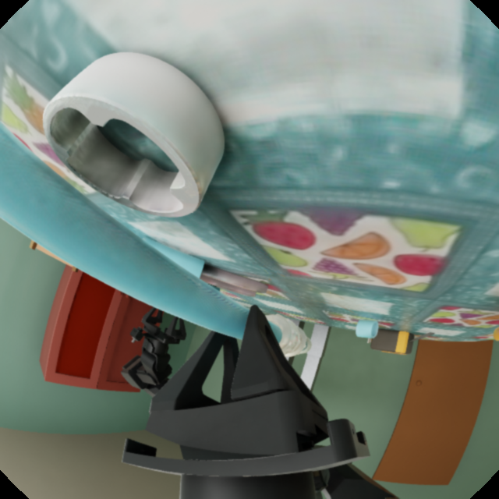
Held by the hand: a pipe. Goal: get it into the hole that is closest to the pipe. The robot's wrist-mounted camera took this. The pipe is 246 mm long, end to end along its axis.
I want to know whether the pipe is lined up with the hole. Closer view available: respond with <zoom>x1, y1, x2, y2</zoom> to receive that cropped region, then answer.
<zoom>210, 290, 310, 390</zoom>
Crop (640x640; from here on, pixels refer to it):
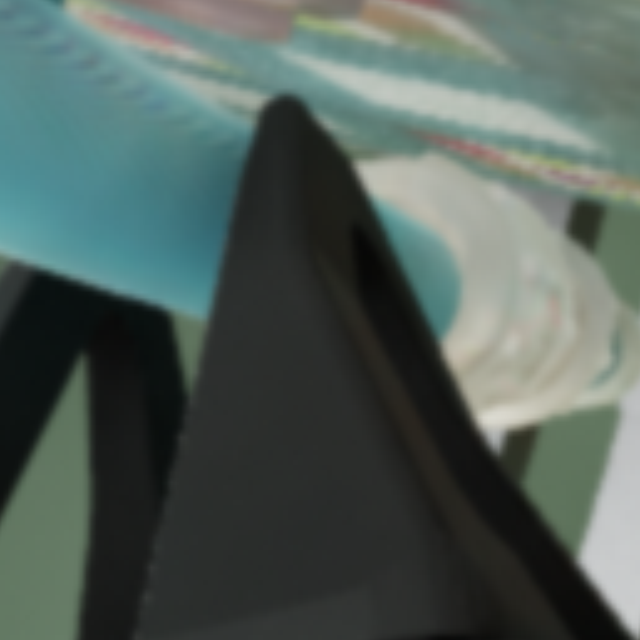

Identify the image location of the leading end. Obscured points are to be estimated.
(390, 294)

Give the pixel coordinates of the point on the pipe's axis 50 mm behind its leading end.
(214, 215)

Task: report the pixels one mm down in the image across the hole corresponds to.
7.1

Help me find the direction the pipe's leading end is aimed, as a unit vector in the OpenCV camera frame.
[0.45, 0.48, 0.75]

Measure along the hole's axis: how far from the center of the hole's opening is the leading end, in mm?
8 mm

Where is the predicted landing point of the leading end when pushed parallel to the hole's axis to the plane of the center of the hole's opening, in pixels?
(407, 301)

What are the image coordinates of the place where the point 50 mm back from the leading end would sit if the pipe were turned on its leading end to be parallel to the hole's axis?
(256, 237)

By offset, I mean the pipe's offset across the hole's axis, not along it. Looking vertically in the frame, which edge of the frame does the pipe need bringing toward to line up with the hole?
The top edge

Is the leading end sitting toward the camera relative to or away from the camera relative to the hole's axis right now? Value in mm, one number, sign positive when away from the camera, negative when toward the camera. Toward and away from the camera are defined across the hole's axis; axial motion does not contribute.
-4

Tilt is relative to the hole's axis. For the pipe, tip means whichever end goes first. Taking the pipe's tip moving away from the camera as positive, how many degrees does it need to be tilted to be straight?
6°

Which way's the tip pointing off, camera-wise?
Toward the camera.
